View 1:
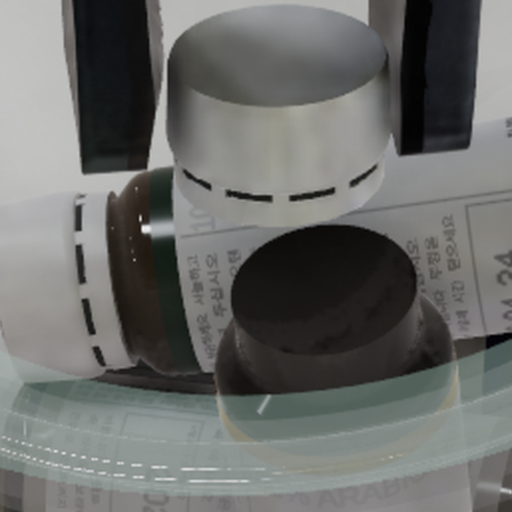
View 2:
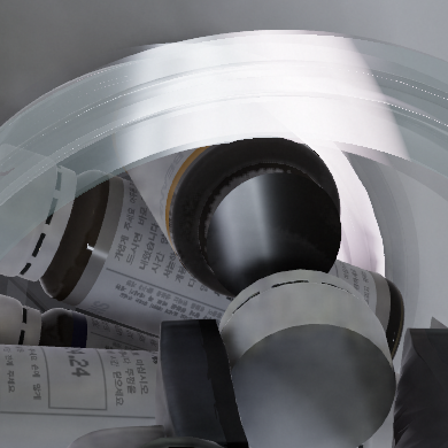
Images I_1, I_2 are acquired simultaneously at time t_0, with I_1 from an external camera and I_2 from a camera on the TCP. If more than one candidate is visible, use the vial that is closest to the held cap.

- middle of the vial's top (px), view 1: [323, 288]
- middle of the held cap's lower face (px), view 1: [279, 173]
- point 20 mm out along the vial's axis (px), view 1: [301, 134]
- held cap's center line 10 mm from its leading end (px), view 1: [278, 84]
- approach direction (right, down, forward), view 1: [0.16, 0.68, 0.71]
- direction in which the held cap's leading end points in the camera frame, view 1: [0.05, 0.82, 0.57]
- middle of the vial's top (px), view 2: [274, 239]
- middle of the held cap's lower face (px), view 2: [295, 336]
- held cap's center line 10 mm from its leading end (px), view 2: [305, 380]
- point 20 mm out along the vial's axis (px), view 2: [317, 291]
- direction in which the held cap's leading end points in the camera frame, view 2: [0.02, -0.52, 0.85]
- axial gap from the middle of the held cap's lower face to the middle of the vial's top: 5 mm
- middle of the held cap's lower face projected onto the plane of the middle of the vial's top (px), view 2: [285, 322]
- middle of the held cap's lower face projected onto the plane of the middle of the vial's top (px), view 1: [284, 211]

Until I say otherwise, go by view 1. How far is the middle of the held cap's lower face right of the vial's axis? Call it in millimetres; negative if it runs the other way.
-3

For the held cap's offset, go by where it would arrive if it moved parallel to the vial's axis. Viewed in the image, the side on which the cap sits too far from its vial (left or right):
Left

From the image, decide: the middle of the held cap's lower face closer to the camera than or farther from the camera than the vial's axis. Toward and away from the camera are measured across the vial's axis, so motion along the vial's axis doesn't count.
farther

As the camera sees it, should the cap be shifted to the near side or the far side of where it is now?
the near side

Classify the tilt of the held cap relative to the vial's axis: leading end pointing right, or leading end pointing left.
left

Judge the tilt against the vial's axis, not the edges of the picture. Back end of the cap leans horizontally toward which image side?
Right

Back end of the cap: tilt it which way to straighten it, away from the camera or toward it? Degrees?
Toward the camera, 11°

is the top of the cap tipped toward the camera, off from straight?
no
